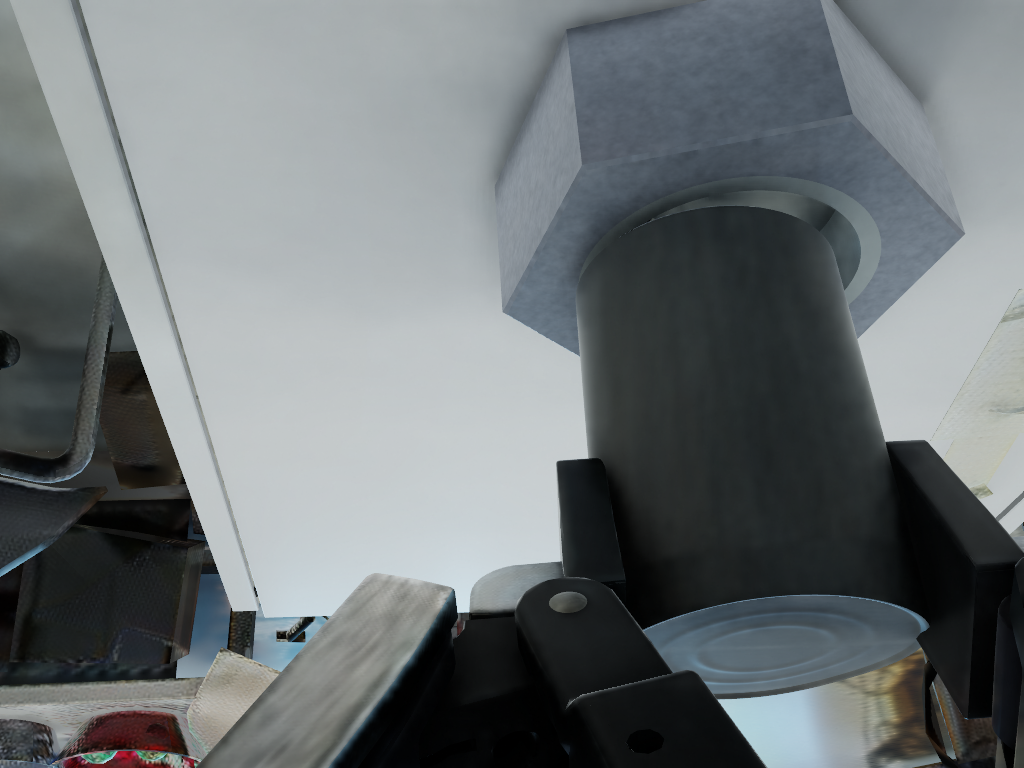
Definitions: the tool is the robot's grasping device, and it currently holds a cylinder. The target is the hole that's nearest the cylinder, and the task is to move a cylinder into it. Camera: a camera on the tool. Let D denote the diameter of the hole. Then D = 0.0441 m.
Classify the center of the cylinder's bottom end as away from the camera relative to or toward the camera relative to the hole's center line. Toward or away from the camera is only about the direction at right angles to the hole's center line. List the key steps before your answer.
Leading end at (703, 285), hole at (727, 277)
Gap along the axis ≈ 4.0 mm
Pushed straight in, it lands at (700, 266)
Its miss has a component of 16.2 px toward the camera
Scale that way ≈ 3.44 px/mm
Offset = 16.2 / 3.44 = 4.7 mm
Answer: Toward
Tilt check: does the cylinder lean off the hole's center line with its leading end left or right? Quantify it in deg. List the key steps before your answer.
Leading end at (703, 285)
50 mm back along its center line: (752, 570)
If it were straight, that would be at (753, 571)
The difference has a component of 0.6 px left
At about 7.16 px/mm, that's 0.6 / 7.16 = 0.1 mm
Its tail end leans asin(0.1 / 50) = 0° that way
Answer: 0 deg
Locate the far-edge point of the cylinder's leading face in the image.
(716, 351)
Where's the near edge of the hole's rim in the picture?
(713, 195)
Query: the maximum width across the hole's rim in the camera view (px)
266 px
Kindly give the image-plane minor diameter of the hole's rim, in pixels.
151 px
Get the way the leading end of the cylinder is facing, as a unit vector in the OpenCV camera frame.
[-0.05, -0.85, 0.52]
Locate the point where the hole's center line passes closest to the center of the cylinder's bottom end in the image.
(731, 296)
